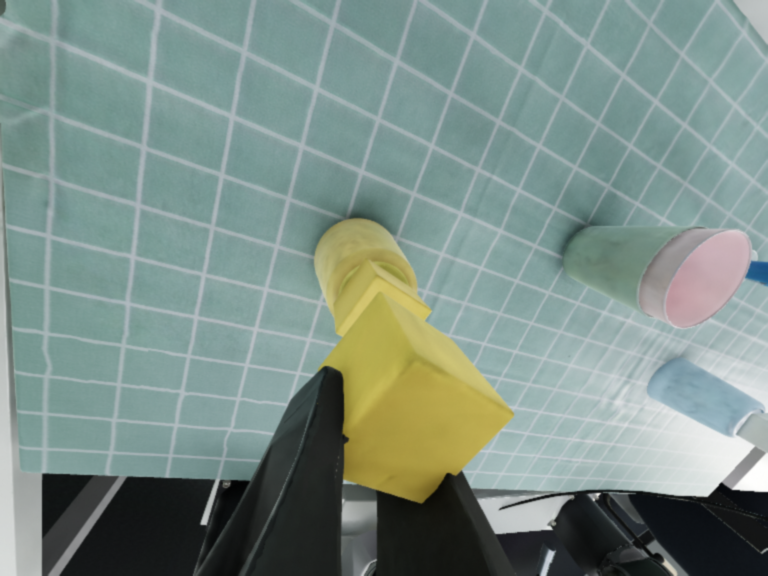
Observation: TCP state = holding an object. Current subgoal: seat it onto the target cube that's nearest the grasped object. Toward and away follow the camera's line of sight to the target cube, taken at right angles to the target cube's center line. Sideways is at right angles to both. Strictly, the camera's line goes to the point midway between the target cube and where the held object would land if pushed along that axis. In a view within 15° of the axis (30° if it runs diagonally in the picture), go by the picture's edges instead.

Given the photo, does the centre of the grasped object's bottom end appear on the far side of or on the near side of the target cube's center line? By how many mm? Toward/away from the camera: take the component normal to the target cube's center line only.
Near side, 8 mm

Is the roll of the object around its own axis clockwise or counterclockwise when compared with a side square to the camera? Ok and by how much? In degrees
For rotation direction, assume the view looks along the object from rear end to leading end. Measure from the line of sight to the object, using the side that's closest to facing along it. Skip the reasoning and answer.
Counterclockwise, 34°

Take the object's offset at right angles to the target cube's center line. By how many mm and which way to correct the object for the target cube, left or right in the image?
4 mm right

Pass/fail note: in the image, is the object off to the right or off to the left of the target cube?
Off to the left

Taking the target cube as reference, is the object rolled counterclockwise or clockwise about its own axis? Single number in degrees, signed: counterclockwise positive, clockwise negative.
-2

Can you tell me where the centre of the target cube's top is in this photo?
[385, 322]

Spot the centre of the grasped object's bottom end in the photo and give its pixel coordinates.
[387, 353]

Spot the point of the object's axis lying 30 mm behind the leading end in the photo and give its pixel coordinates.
[414, 425]

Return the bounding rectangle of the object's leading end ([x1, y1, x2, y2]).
[316, 289, 452, 406]

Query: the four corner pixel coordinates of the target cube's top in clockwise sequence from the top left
[377, 274], [433, 310], [392, 363], [334, 333]

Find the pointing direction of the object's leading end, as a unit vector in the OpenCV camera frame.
[-0.21, -0.35, 0.91]

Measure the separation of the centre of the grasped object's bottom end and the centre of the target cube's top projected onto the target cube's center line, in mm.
34 mm

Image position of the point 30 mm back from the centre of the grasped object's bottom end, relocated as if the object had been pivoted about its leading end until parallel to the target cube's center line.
[415, 423]

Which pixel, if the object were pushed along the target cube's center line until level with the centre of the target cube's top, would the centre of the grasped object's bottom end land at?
[371, 312]
